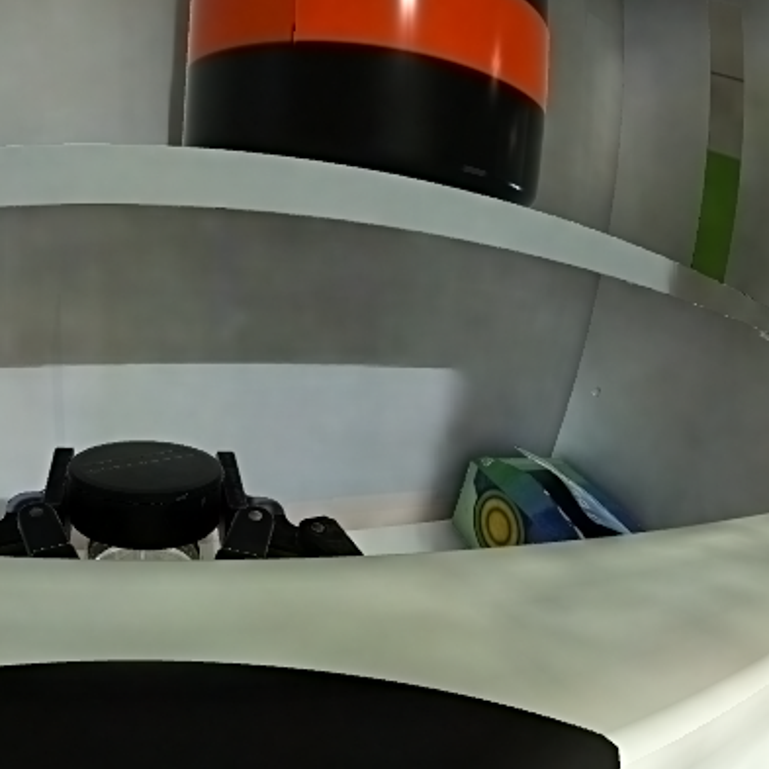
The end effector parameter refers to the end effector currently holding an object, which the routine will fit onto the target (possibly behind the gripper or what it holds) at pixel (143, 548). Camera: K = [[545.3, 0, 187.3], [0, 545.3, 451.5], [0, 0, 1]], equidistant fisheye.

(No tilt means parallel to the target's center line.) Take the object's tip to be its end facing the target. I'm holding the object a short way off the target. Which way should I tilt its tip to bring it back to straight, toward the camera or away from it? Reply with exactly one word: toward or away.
away
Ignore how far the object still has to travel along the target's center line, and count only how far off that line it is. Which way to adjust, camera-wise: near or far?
Far.
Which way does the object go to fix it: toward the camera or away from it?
Away from the camera, 13.8 mm.
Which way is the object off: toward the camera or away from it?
Toward the camera, 13.8 mm.
